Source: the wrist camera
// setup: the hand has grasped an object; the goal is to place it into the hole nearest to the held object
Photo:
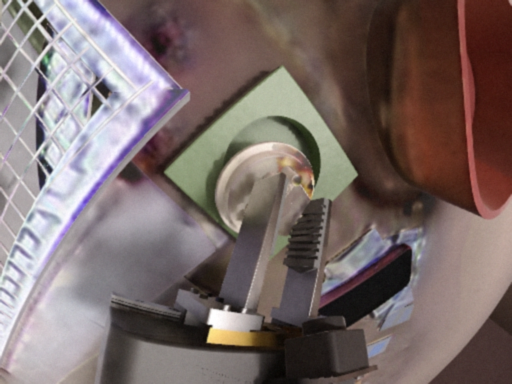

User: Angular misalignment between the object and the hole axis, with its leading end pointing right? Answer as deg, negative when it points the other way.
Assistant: -2.7
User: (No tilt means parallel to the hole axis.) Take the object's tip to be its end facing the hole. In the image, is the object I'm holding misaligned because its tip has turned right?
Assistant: No
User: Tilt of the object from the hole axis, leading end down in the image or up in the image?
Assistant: Up
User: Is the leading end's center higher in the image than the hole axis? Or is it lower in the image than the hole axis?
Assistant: Lower
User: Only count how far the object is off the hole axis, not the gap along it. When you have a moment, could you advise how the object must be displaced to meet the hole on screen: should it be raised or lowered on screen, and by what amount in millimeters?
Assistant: Raised, 13.2 mm
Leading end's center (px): (266, 191)
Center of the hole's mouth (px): (275, 168)
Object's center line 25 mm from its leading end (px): (281, 209)
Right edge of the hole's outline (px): (320, 166)
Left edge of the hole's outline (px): (223, 171)
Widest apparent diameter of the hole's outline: 103 px
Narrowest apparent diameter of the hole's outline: 95 px
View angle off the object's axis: 32.6 degrees
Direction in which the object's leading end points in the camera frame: [-0.31, -0.42, 0.85]
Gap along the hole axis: 0.70 cm
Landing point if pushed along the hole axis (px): (262, 188)
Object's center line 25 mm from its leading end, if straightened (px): (279, 204)
